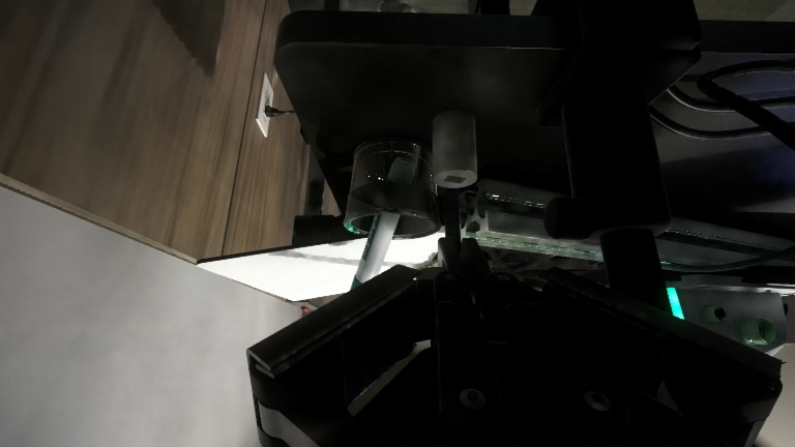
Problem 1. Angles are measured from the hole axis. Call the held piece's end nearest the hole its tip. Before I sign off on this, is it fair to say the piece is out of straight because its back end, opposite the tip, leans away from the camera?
No

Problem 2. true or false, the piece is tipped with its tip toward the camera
false

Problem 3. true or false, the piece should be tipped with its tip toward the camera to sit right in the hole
true

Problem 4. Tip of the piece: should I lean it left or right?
Right.

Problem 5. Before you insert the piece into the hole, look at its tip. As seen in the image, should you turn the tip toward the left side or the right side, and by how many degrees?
The right side, 2 degrees

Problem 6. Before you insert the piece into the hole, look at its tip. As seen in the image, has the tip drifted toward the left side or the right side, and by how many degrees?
The left side, 2 degrees

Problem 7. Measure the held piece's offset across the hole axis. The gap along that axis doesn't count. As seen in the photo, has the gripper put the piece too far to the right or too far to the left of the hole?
It has put it too far to the left.

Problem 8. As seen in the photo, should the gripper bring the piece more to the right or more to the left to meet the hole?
It should bring it more to the right.

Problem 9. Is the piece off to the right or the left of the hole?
It's off to the left.
